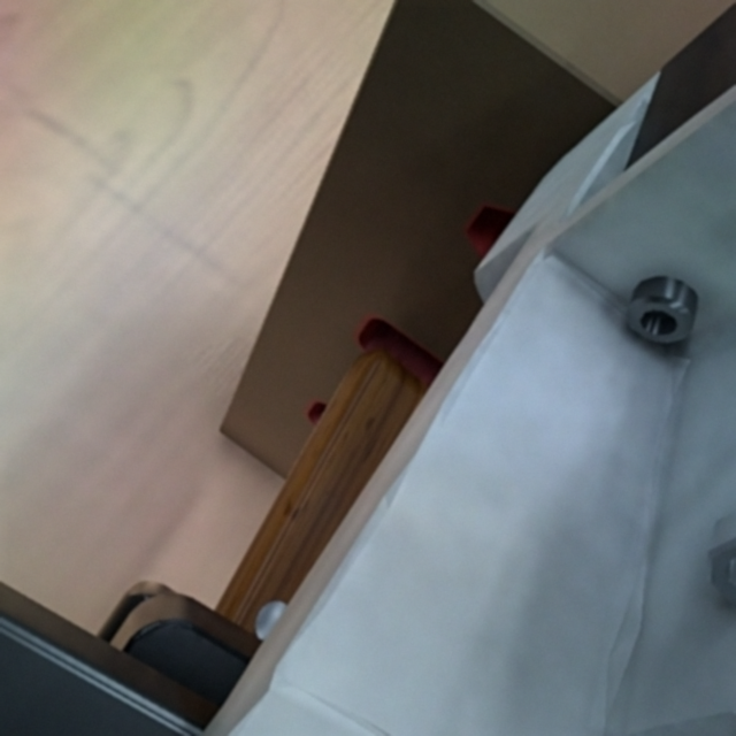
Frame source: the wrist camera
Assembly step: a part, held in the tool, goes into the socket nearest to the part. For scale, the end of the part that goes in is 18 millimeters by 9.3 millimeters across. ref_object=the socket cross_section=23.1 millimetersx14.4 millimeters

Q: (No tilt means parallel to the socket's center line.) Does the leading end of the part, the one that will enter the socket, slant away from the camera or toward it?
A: toward

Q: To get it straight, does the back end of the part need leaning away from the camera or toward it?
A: Toward the camera

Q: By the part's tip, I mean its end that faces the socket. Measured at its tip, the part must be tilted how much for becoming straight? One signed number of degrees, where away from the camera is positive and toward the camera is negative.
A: +7°

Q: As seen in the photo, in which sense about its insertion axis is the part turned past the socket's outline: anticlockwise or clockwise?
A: clockwise

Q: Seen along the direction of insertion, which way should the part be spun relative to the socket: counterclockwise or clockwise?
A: It should be spun counterclockwise.

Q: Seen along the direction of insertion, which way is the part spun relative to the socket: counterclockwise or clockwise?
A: It's spun clockwise.

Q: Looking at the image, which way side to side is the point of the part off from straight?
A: Left

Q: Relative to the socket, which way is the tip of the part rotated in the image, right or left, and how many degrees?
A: Left, 6 degrees

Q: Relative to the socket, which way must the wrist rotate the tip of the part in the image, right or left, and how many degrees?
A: Right, 6 degrees
